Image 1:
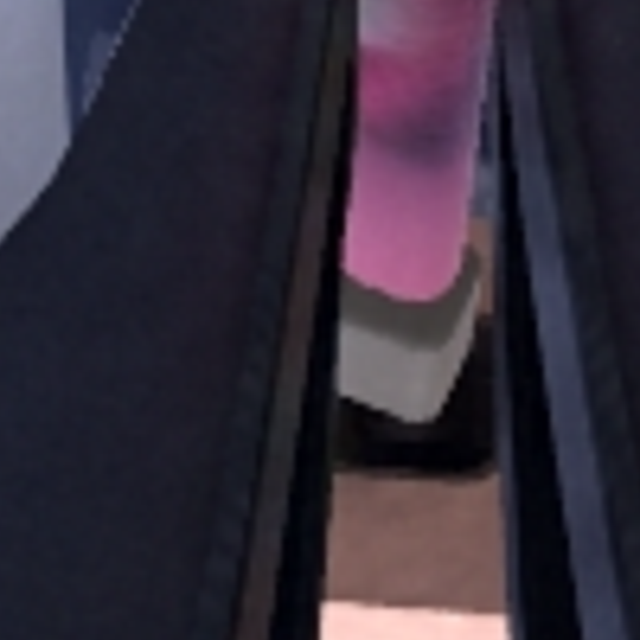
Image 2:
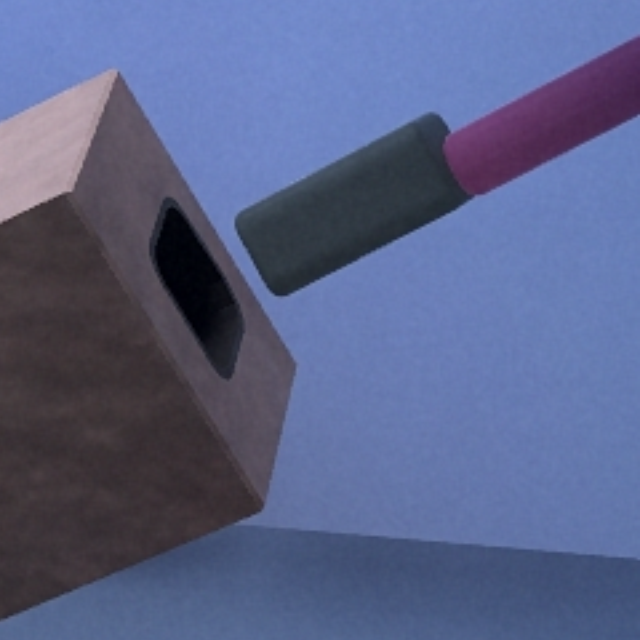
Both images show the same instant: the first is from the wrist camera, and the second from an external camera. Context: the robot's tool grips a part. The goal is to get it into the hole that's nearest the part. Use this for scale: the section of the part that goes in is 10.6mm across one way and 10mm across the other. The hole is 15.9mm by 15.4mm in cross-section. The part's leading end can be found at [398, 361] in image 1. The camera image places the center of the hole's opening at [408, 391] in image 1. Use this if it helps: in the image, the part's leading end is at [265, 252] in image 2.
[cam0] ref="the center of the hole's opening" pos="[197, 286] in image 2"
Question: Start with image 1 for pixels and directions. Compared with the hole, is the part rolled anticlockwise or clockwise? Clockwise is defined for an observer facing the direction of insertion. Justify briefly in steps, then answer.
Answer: Across its leading end, its midline runs from [342, 339] to [454, 383]
Matched to the hole, that would run from [337, 355] to [459, 366]
So it's rolled about 18° clockwise
Final answer: Clockwise
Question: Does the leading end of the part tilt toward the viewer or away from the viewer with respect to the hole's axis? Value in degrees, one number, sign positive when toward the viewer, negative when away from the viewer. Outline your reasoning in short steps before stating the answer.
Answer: If it were straight, the part would be seen about 22° from end-on
It's seen about 17° from end-on
Its tail end leans 22 - 17 = 5° toward the viewer, so its leading end points away from the viewer
Final answer: -5
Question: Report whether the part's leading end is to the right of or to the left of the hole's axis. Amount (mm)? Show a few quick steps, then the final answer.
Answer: Leading end at [398, 361], hole at [408, 391]
Gap along the axis ≈ 8.1 mm
Pushed straight in, it lands at [401, 393]
Its miss has a component of 7.0 px to the left
Scale that way ≈ 11.61 px/mm
Offset = 7.0 / 11.61 = 0.6 mm
Final answer: Left, 0.6 mm
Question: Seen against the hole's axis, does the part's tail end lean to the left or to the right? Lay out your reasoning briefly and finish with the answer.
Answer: Leading end at [398, 361]
50 mm back along its center line: [406, 140]
If it were straight, that would be at [365, 85]
The difference has a component of 34.4 px to the right
At about 15.79 px/mm, that's 34.4 / 15.79 = 2.2 mm
Its tail end leans asin(2.2 / 50) = 3° that way, so its leading end points to the left
Final answer: Right
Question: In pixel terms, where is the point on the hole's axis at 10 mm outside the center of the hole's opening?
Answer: [404, 352]
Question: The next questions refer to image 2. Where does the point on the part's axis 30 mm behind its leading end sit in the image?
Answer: [511, 124]
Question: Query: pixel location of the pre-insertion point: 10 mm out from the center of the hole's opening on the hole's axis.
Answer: [281, 248]
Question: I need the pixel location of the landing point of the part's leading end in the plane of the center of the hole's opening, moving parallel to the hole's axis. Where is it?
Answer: [197, 282]
